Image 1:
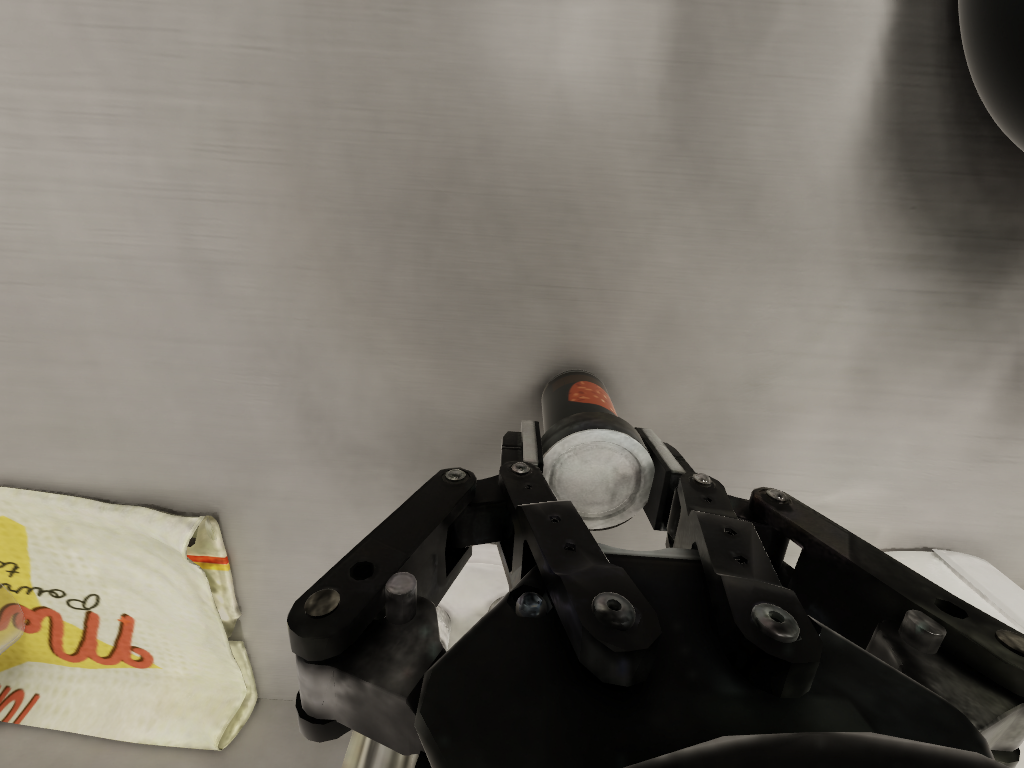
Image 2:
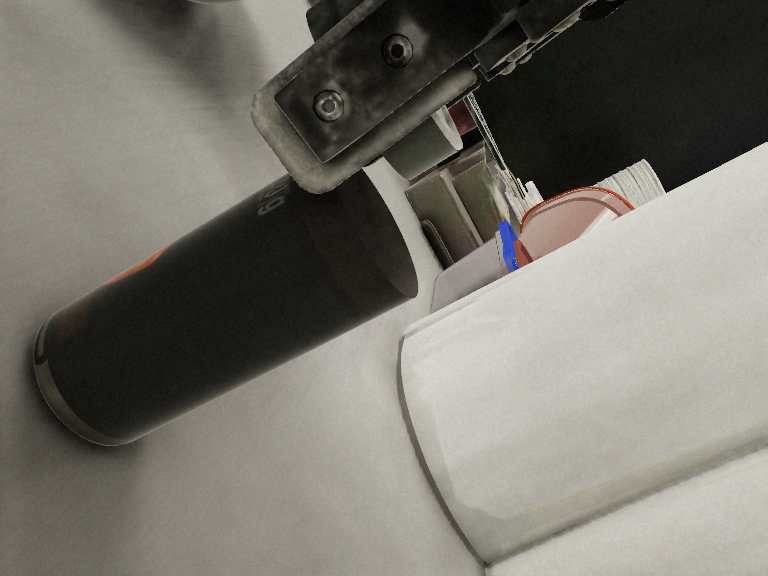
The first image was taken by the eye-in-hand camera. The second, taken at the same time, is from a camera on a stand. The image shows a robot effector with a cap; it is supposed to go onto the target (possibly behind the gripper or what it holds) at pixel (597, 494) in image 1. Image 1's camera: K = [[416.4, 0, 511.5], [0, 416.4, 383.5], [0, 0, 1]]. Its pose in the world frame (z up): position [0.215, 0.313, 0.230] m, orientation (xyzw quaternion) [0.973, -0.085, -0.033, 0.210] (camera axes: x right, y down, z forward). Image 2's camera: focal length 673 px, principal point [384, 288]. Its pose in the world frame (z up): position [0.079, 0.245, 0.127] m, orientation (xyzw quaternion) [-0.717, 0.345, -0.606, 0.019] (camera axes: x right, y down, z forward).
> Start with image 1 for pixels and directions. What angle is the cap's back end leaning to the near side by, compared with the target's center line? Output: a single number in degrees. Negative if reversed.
+1
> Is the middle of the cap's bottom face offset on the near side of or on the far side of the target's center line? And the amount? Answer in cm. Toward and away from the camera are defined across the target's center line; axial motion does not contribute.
near side, 2.7 cm
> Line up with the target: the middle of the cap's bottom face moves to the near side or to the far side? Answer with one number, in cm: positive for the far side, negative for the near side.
+2.7
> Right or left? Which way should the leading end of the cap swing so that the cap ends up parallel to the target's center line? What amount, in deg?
right, 1°
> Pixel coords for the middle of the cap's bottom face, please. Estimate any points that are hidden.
[589, 461]
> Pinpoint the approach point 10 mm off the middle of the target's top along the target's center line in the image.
[601, 510]
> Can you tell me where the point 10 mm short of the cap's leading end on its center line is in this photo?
[593, 477]
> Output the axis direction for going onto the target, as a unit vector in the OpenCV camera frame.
[0.03, -0.41, 0.91]
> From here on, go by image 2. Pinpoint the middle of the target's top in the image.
[376, 221]
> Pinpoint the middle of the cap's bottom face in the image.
[362, 96]
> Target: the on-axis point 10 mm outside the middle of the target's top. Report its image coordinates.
[412, 201]
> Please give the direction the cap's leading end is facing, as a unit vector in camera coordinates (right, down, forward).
[-0.84, 0.47, 0.27]
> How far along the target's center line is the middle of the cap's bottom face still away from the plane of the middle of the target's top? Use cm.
1.3 cm
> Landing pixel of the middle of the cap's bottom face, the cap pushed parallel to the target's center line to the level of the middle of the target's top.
[311, 128]
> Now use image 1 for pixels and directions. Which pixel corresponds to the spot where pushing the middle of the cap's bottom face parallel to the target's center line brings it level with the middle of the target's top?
[584, 441]
